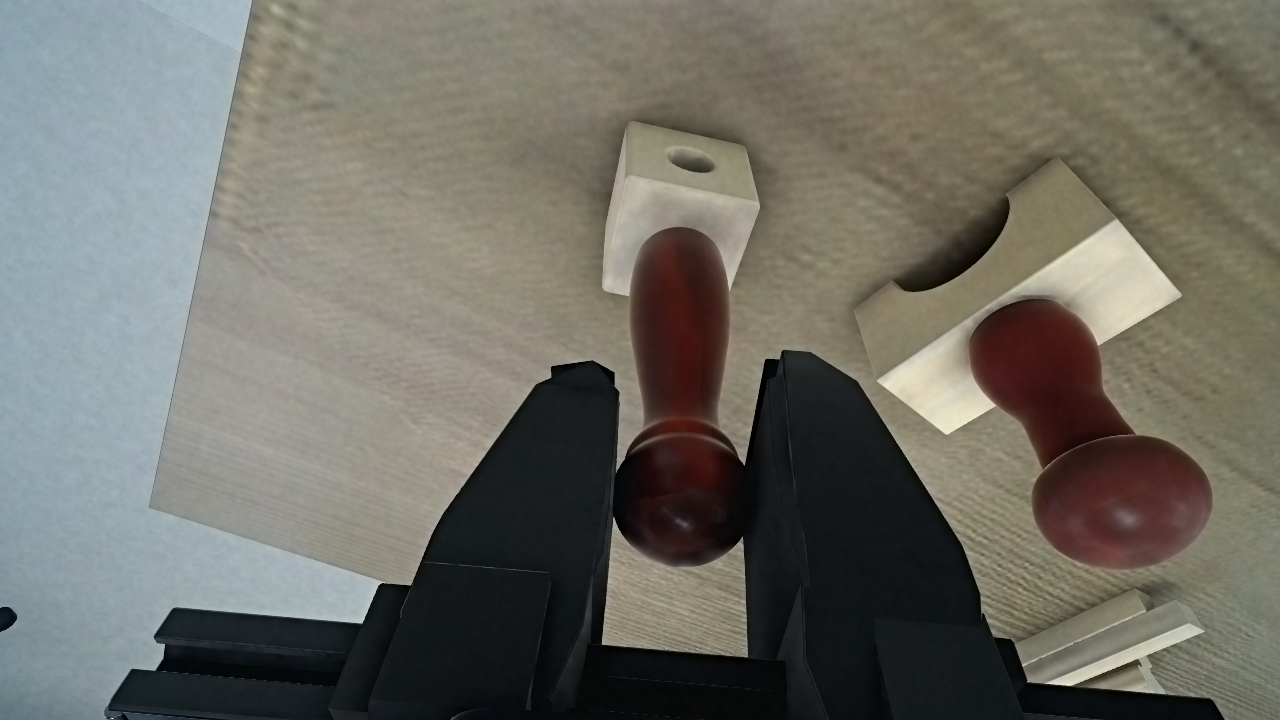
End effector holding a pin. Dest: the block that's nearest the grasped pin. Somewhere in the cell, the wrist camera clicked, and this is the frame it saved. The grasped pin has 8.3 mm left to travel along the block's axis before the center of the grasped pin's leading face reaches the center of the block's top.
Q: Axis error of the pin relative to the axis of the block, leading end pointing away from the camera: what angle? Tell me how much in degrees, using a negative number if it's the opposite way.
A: 4
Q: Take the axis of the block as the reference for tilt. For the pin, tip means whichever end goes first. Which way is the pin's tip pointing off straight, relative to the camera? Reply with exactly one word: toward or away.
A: away
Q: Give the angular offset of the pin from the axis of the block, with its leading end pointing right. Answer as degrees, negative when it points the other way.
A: 0
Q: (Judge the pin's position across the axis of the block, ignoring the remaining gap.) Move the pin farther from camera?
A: Yes
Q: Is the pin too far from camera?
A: No
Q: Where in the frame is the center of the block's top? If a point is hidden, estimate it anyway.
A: (677, 251)
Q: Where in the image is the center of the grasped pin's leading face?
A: (678, 264)
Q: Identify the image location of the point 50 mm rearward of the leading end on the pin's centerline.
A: (681, 429)
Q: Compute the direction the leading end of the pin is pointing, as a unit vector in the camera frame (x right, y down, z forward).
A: [0.04, -0.60, 0.80]
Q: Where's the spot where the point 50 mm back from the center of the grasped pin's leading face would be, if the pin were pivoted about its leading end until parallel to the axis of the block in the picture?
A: (681, 447)
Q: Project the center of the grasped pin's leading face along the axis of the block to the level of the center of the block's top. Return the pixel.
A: (678, 243)
